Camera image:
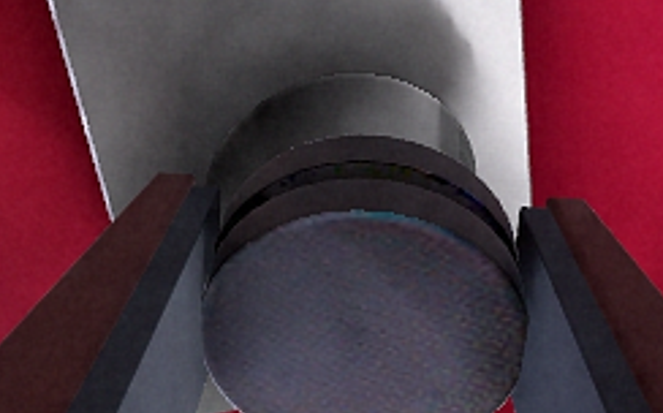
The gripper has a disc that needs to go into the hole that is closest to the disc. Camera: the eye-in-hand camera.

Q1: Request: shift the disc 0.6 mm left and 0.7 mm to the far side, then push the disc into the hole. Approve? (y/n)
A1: No. Swing the disc's back end 12 degrees right, pivoting on its leading end. Then make that move, and push it straight in.
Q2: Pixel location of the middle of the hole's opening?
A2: (342, 196)
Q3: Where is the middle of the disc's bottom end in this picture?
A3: (365, 257)
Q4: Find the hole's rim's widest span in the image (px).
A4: 277
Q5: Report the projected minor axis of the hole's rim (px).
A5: 228
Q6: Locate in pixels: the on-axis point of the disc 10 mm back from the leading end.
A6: (363, 323)
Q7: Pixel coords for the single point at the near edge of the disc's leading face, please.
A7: (330, 134)
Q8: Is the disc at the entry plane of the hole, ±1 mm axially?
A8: no
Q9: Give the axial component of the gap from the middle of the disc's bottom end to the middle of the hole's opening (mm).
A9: 13.0
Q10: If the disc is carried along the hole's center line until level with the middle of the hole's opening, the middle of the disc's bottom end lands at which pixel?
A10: (346, 191)
